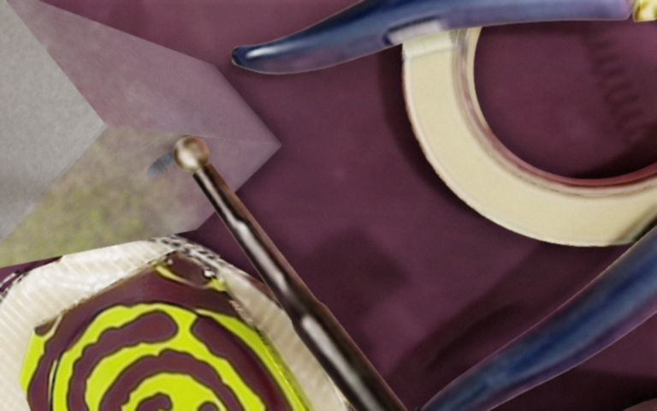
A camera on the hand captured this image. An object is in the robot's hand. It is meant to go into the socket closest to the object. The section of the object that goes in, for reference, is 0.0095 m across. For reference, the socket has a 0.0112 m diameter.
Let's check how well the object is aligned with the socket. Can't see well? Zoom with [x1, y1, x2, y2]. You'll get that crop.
[110, 60, 280, 230]
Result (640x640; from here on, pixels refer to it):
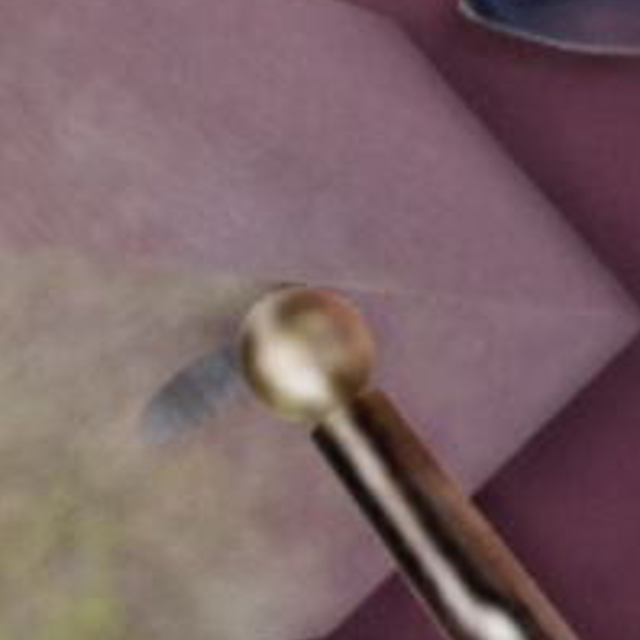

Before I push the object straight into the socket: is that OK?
No. Swing the object's back end 2° right and 3° toward the camera, pivoting on its leading end. Shift the object 7.7 mm left and 6.6 mm away from the camera. Then push it straight in.
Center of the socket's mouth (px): (200, 392)
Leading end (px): (266, 302)
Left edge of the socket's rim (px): (138, 439)
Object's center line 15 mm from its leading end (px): (390, 466)
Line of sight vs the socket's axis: 69°
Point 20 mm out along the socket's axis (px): (367, 597)
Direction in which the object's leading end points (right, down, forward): [-0.61, -0.79, 0.10]
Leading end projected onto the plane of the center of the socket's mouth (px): (264, 300)
